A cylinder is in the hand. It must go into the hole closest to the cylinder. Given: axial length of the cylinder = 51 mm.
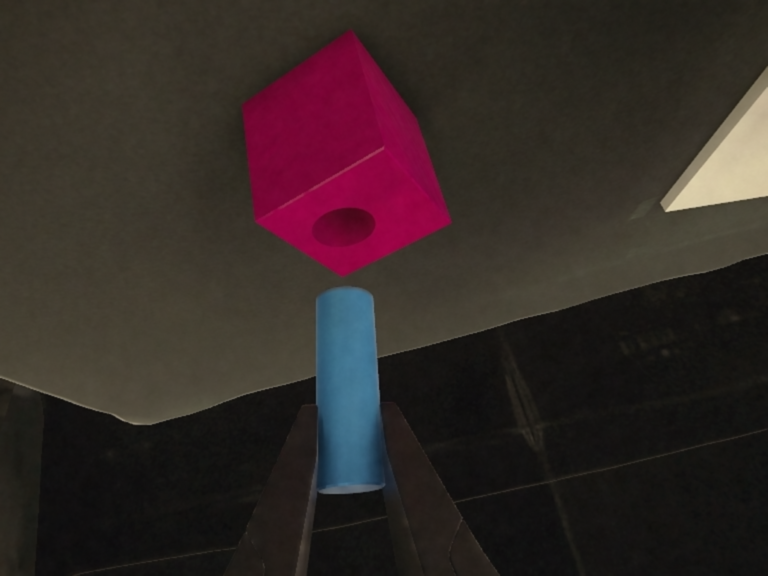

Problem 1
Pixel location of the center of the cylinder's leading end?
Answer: (344, 297)

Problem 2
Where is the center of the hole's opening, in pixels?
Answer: (344, 228)

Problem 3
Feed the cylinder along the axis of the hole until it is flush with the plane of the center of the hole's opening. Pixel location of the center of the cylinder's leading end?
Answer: (328, 216)

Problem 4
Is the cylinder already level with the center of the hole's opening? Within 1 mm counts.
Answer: No

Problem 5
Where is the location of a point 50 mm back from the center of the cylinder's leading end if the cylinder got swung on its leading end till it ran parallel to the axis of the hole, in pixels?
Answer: (381, 480)

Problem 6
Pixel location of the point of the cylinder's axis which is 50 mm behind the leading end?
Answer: (351, 485)

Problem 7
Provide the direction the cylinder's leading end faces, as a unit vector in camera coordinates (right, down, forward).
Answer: [-0.07, -0.88, 0.47]

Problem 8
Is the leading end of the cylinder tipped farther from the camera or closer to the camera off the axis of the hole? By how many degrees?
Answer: Closer, 1°

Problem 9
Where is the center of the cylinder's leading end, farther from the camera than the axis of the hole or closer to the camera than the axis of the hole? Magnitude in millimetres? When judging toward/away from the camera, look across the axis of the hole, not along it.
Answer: Closer, 7.6 mm

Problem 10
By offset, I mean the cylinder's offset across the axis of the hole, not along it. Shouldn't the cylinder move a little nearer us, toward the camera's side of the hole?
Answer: No

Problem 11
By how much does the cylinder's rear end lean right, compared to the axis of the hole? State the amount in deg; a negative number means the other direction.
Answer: -8

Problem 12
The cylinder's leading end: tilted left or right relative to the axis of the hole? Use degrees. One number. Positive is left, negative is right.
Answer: -8

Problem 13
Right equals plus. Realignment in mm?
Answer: 4.0 mm

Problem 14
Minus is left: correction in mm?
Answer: 4.0 mm

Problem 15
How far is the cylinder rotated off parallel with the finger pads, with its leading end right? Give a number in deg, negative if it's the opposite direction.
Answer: -1
